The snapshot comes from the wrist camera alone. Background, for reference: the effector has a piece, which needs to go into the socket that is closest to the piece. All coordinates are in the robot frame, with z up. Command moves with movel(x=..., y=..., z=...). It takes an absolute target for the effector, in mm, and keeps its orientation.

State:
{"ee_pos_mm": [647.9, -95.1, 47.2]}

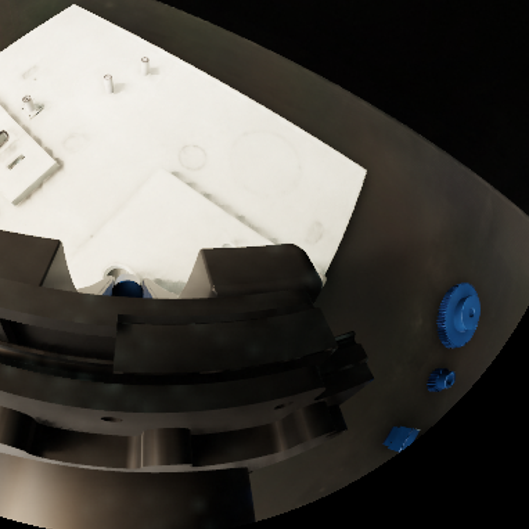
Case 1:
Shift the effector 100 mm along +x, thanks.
movel(x=747.9, y=-95.1, z=47.2)
